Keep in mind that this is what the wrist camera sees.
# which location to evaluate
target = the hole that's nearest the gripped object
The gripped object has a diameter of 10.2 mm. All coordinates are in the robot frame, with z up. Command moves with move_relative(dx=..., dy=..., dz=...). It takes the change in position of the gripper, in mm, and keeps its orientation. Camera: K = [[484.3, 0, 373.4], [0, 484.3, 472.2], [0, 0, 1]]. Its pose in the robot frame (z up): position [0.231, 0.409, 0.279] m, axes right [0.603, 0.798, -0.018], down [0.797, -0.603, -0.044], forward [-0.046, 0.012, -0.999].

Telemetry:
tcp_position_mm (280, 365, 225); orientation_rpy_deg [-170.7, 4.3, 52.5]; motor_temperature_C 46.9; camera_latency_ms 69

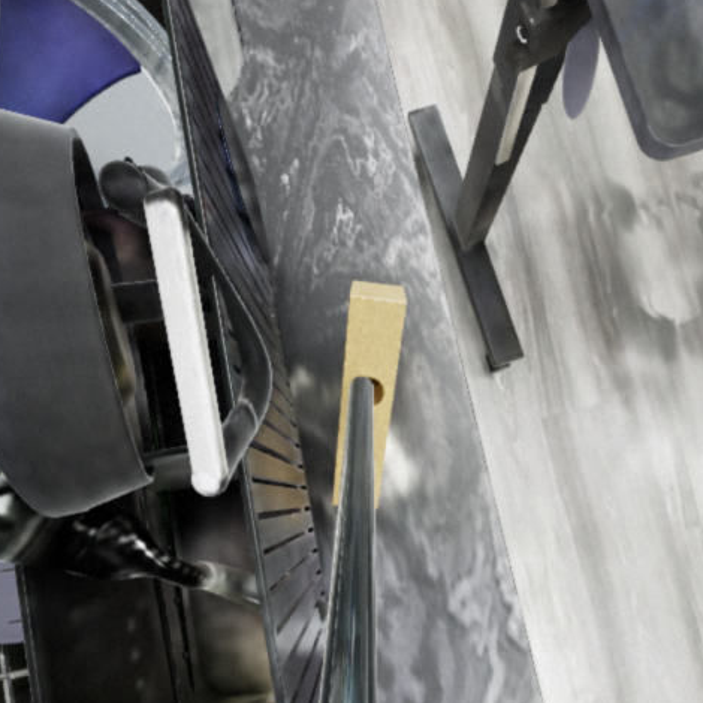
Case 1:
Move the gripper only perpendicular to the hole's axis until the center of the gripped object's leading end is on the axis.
move_relative(dx=4, dy=1, dz=-2)
